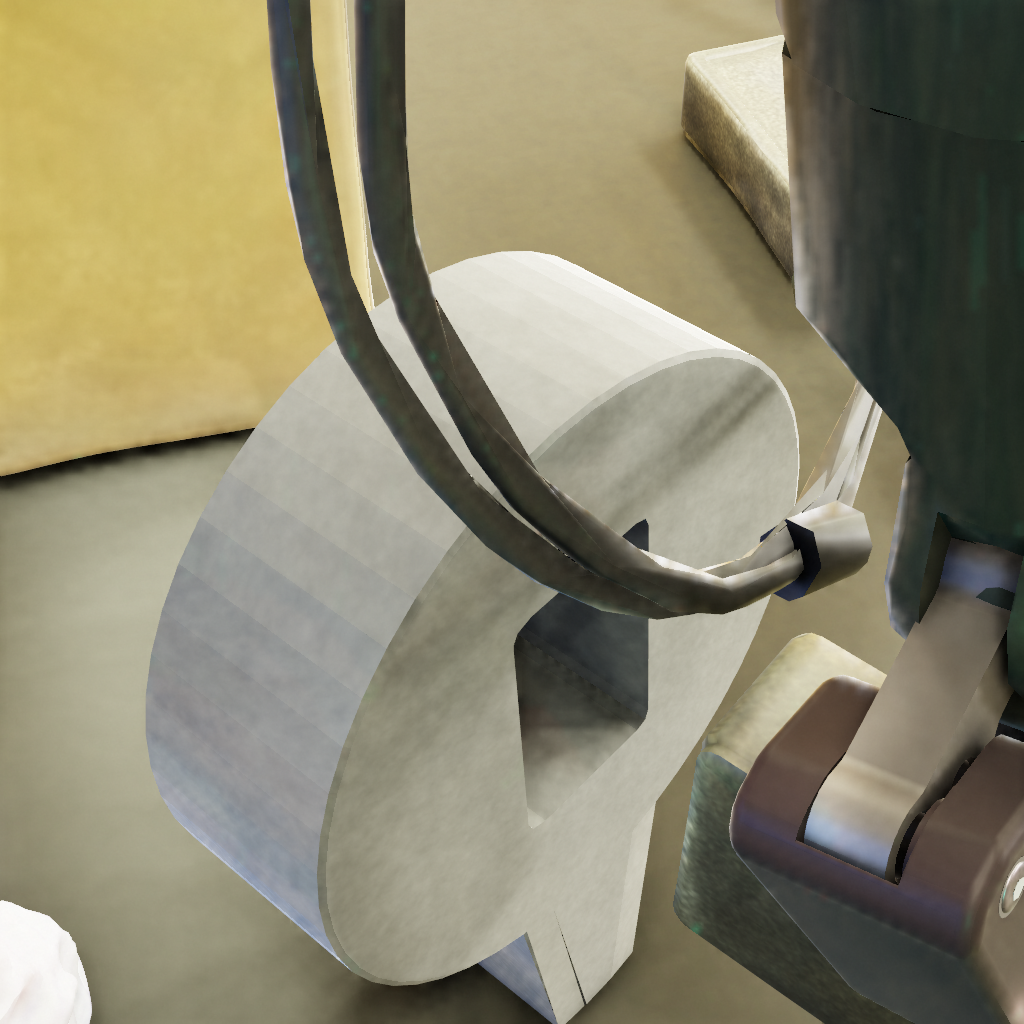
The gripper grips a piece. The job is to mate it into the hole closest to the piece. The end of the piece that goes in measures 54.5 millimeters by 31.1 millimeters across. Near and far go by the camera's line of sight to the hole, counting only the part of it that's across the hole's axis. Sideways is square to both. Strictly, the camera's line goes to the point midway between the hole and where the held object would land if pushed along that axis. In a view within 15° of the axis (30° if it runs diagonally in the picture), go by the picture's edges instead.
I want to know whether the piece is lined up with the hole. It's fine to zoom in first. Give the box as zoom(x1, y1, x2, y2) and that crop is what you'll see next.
zoom(220, 414, 830, 1024)
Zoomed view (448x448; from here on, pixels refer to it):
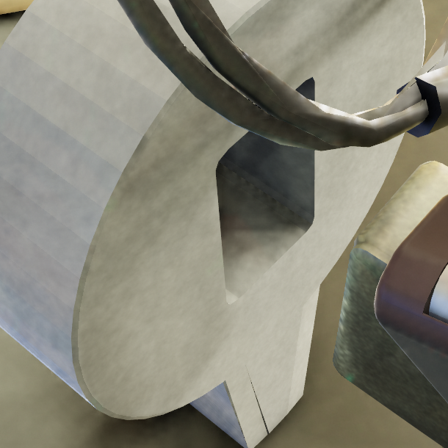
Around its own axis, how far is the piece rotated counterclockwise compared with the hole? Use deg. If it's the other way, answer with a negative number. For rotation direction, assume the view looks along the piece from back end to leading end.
-2.1
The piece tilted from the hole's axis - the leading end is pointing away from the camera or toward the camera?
Toward
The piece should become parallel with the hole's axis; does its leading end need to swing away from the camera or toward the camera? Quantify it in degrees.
4.2° away
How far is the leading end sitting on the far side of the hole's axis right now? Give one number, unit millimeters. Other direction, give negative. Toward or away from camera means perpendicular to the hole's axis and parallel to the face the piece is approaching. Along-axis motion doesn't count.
3.4
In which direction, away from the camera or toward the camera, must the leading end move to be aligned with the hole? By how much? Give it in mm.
3.4 mm toward
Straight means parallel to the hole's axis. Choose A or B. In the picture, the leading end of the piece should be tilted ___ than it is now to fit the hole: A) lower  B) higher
B
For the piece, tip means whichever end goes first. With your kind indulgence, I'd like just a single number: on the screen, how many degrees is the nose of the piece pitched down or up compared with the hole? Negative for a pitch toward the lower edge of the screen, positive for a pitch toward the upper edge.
-2.0°
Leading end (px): (371, 264)
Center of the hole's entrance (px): (269, 195)
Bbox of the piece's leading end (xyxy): [328, 162, 415, 355]
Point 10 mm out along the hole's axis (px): (302, 217)
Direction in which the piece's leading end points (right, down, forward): [-0.78, -0.45, 0.43]
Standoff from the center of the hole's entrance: 29.0 mm
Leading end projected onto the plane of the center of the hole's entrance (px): (274, 199)
